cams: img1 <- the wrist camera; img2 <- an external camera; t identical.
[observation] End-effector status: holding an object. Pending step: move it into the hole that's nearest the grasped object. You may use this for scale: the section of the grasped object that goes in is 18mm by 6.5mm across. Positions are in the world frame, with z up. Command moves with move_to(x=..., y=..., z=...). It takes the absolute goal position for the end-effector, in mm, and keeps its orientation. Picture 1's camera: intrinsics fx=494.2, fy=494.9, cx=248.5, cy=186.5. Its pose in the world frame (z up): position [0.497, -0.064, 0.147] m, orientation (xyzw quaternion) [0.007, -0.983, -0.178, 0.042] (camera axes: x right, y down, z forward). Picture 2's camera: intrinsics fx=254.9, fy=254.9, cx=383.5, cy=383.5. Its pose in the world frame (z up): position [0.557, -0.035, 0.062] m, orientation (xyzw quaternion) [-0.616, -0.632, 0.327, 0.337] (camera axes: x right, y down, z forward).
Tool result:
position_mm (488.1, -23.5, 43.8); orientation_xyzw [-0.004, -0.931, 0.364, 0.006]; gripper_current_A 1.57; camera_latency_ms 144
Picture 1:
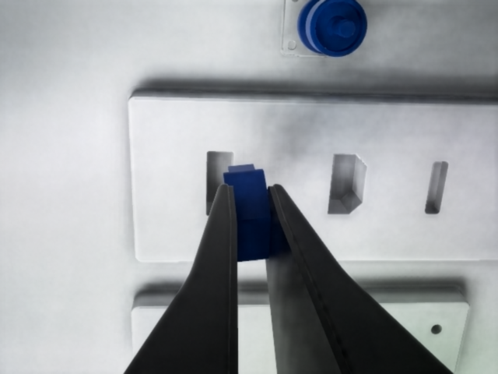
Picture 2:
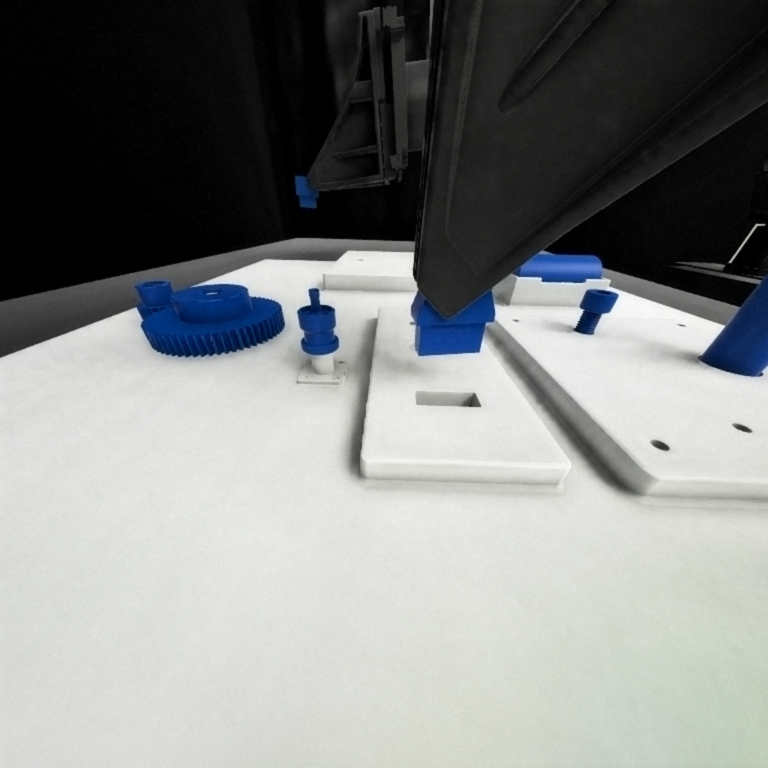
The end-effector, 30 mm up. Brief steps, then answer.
Now at (488.1, -23.5, 43.8)
Move by (0.0, 0.0, 30.0)
x: 488.1 + 0.0 = 488.1
y: -23.5 + 0.0 = -23.5
z: 43.8 + 30.0 = 73.8
So: move_to(x=488.1, y=-23.5, z=73.8)

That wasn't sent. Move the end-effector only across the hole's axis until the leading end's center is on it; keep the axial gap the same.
move_to(x=493.9, y=-22.3, z=43.8)
